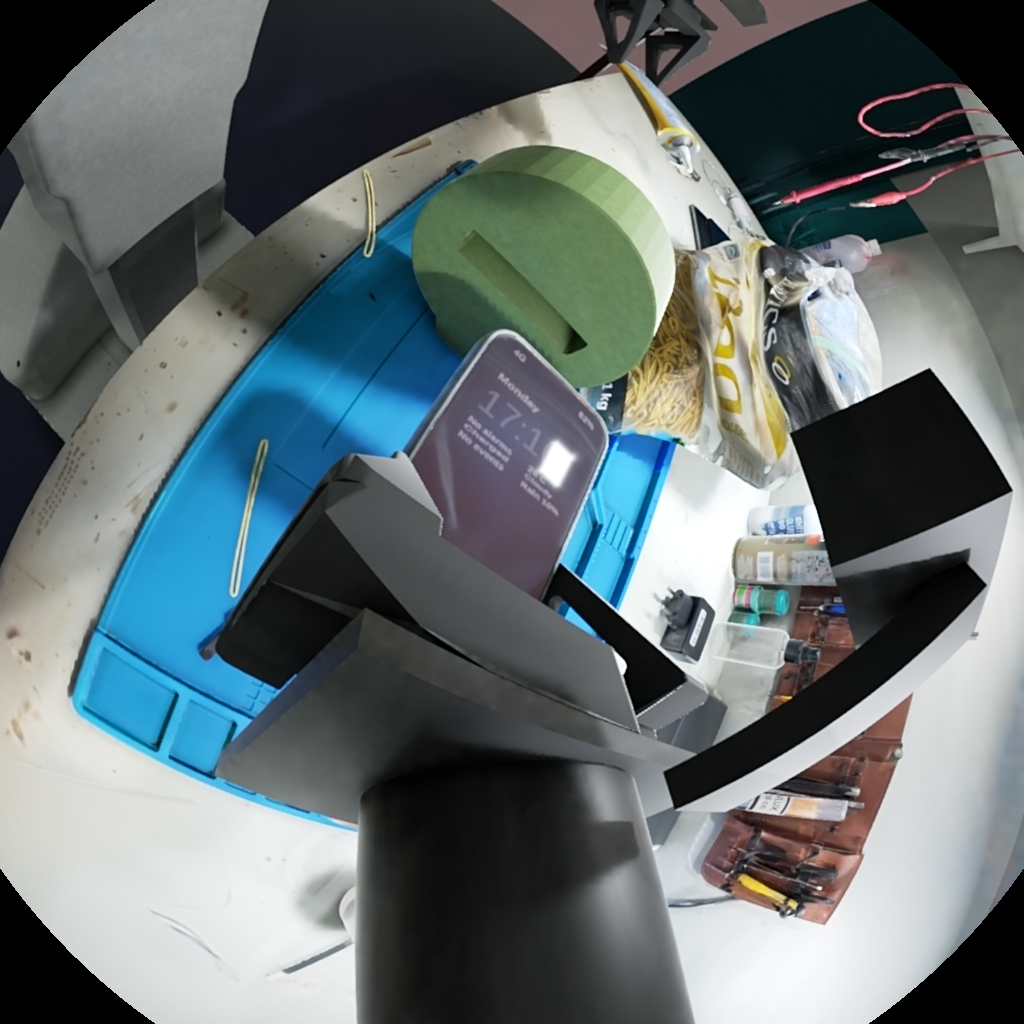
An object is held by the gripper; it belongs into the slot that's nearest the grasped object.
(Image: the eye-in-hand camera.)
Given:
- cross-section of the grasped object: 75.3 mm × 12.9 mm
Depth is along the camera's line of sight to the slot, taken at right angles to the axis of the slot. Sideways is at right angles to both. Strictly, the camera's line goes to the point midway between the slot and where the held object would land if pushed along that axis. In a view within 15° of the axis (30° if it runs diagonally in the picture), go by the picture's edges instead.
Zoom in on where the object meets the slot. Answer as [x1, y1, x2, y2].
[300, 170, 780, 650]
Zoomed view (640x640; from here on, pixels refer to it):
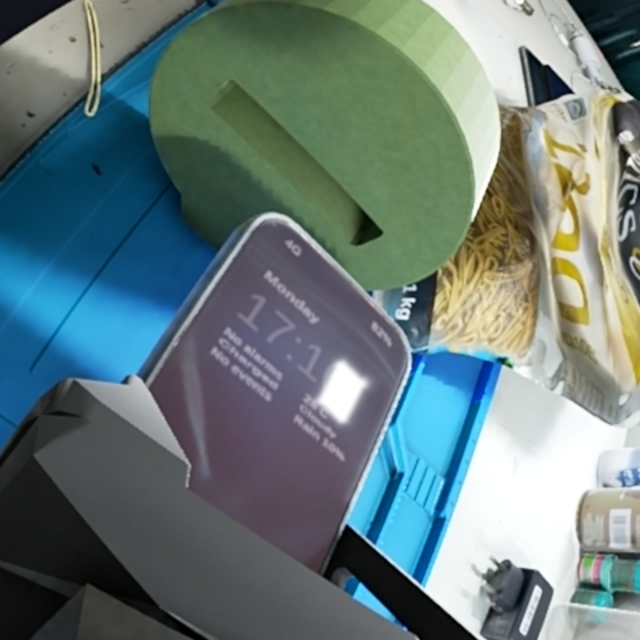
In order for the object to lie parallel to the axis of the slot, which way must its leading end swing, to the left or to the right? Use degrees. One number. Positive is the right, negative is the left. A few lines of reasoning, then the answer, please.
Leading end at (340,280)
50 mm back along its center line: (276,399)
If it were straight, that would be at (272,398)
The difference has a component of 3.3 px to the right
At about 3.42 px/mm, that's 3.3 / 3.42 = 1.0 mm
Its back end leans asin(1.0 / 50) = 1° that way, so its leading end points to the left
Final answer: 1
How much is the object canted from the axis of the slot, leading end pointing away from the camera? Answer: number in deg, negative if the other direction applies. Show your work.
If it were straight, the object would be seen about 52° from end-on
It's seen about 51° from end-on
Its back end leans 52 - 51 = 1° nearer to the camera, so its leading end points further from the camera
Final answer: 1
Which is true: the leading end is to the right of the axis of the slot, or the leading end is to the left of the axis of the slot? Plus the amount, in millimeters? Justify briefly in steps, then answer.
Leading end at (340,280), slot at (297,166)
Gap along the axis ≈ 34.0 mm
Pushed straight in, it lands at (375,218)
Its miss has a component of 94.4 px to the right
Scale that way ≈ 2.75 px/mm
Offset = 94.4 / 2.75 = 34.3 mm
Final answer: right, 34.3 mm
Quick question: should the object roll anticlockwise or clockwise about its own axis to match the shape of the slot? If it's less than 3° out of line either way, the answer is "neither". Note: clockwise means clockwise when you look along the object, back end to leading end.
neither
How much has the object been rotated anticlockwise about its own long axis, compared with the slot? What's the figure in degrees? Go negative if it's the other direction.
0
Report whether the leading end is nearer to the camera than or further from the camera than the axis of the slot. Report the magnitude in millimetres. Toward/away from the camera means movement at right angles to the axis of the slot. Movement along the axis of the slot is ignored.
further, 0.4 mm
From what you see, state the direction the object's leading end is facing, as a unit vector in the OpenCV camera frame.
[0.42, -0.84, 0.35]
